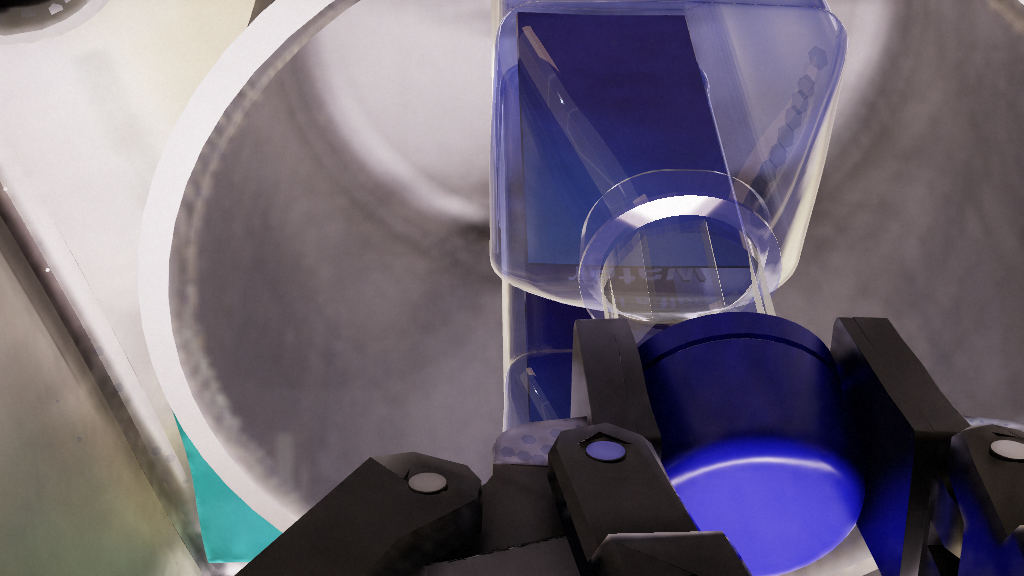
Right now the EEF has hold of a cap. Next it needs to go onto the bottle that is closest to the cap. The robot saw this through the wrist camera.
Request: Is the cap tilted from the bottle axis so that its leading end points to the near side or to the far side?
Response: near side

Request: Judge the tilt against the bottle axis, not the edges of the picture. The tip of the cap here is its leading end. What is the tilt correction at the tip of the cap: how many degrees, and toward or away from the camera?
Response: 2.1° away from the camera

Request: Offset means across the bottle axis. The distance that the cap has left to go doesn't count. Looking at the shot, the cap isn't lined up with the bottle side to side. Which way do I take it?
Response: Left

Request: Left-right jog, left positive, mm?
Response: 3.1 mm

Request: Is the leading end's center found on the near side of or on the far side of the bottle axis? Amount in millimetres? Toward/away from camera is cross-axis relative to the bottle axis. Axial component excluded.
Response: 0.0 mm

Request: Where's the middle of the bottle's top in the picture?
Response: [697, 370]

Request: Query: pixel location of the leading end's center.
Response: [724, 392]

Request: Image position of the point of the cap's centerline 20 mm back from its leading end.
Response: [745, 506]

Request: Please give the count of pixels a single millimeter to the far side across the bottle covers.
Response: 4.9

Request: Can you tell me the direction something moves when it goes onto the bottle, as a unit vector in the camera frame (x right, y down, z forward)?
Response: [-0.02, -0.65, 0.76]

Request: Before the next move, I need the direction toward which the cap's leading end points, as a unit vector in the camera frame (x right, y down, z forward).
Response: [-0.01, -0.68, 0.73]

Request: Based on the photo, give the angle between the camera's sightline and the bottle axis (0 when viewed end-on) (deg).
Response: 45.3°

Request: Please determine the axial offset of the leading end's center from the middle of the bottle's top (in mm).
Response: 5.2 mm

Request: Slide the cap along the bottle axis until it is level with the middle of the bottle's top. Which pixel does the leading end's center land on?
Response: [719, 366]

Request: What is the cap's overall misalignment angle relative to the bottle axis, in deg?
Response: 2.4°
